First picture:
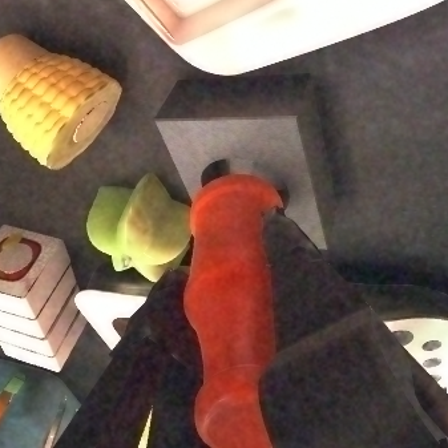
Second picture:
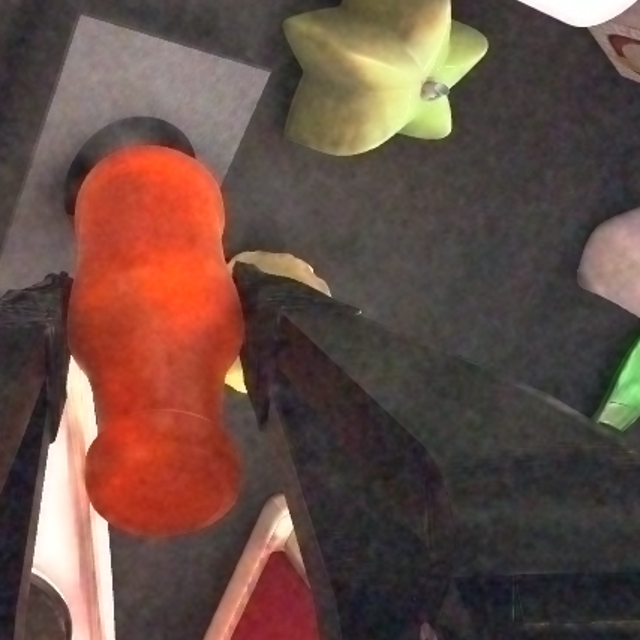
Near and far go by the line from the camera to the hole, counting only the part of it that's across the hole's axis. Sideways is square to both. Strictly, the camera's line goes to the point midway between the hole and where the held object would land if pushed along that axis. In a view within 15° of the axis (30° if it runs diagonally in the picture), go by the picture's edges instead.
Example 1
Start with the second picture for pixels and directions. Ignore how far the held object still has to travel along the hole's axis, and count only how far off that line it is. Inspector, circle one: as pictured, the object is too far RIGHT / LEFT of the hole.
Left
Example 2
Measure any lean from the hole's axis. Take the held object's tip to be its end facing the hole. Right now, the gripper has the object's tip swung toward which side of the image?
Right
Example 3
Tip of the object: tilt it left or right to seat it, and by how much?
Left by 20°
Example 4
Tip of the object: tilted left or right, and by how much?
Right by 20°
